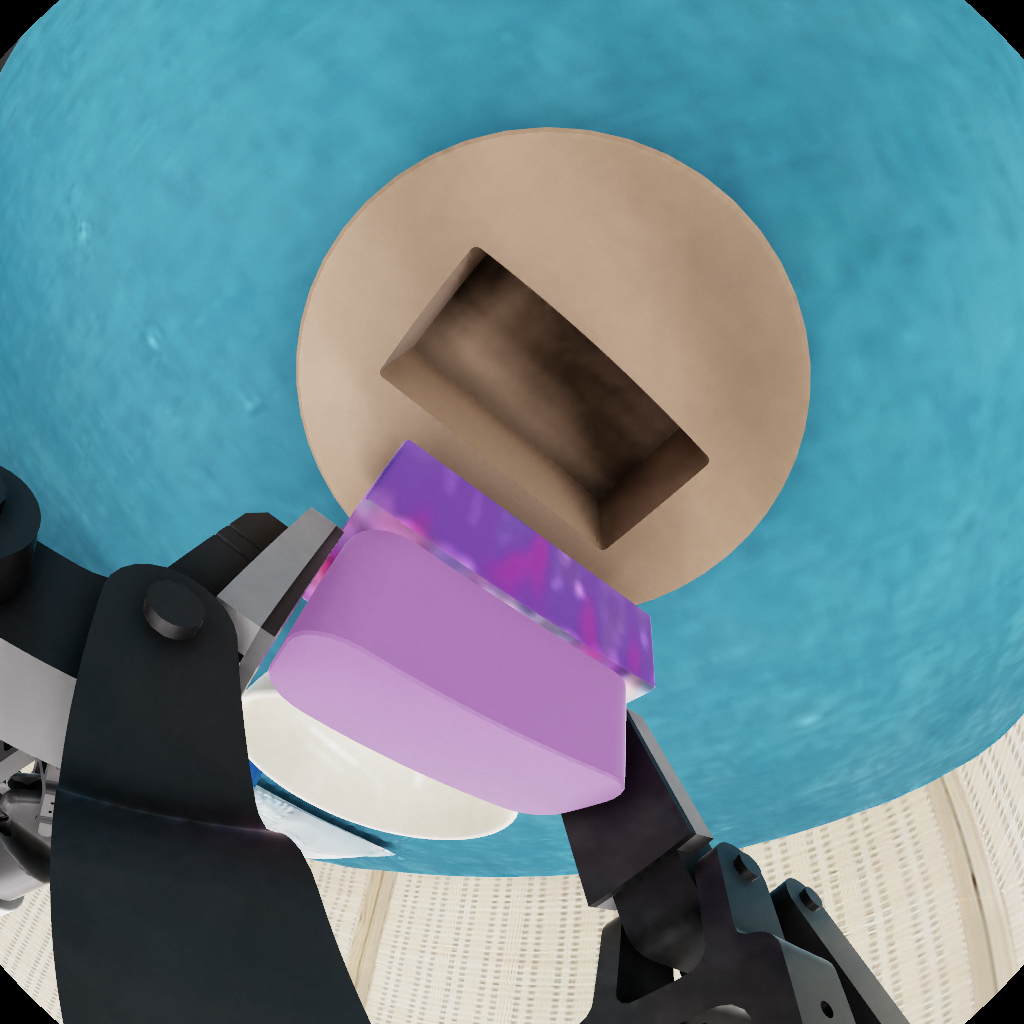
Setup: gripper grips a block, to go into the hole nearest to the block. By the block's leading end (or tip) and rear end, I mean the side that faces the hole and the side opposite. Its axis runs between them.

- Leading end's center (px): [494, 579]
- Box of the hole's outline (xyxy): [377, 244, 711, 552]
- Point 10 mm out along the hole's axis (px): [546, 432]
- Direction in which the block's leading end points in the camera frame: [0.15, -0.57, 0.80]
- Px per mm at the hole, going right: 5.1
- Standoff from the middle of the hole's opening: 14 mm
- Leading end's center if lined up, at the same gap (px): [545, 440]
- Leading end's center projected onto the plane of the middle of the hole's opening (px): [502, 541]
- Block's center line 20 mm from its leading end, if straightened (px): [478, 652]
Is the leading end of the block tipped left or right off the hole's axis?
Right
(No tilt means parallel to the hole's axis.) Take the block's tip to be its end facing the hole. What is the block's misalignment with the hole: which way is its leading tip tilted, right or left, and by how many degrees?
Right, 2 degrees
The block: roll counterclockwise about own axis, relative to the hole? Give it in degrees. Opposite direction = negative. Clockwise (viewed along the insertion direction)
1
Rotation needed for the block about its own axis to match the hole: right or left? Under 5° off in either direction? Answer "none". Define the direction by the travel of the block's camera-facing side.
none
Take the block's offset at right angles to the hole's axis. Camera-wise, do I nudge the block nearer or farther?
nearer
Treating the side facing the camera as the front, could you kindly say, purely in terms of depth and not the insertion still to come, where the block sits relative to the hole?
Behind it
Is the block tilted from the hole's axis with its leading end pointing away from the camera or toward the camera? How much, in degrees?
4° toward
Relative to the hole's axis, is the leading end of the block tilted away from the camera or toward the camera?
Toward
